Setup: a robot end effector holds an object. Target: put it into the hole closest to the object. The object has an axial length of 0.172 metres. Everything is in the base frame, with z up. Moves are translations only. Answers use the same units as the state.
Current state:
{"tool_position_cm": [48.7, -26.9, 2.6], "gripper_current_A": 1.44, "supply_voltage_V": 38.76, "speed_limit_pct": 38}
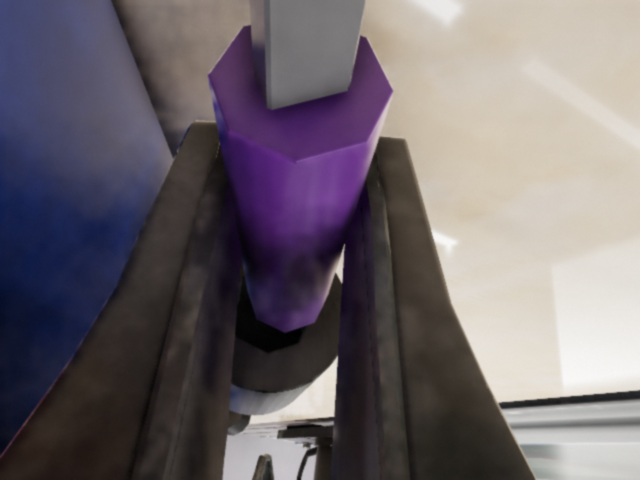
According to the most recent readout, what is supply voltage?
38.76 V
